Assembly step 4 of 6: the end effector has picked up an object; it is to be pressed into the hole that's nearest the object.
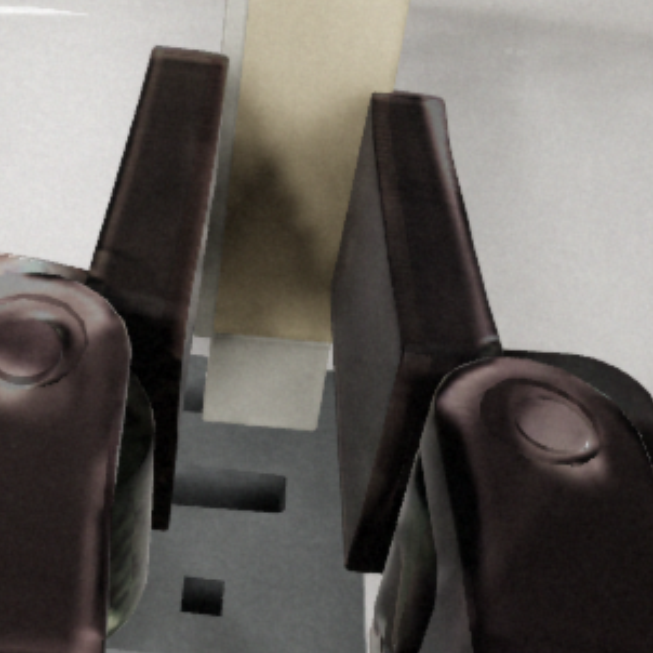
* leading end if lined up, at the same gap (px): [225, 398]
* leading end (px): [259, 416]
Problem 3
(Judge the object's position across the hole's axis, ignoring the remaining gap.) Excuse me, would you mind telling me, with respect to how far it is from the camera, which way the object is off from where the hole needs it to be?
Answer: Too near the camera
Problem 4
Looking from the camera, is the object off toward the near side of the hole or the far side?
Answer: Near side
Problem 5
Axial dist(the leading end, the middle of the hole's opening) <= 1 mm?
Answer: no
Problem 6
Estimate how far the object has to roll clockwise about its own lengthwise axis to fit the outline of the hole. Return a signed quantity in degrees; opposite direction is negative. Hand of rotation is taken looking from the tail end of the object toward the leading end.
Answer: 2
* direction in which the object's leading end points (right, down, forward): [-0.09, 0.86, 0.50]
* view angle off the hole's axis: 40°
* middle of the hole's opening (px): [213, 488]
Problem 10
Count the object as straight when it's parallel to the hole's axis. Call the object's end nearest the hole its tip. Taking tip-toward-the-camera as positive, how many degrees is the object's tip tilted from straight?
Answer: 3 degrees
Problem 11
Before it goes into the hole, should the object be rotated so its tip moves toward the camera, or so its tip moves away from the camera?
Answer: It should be rotated so its tip moves away from the camera.
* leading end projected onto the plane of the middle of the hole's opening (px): [245, 507]
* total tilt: 3°
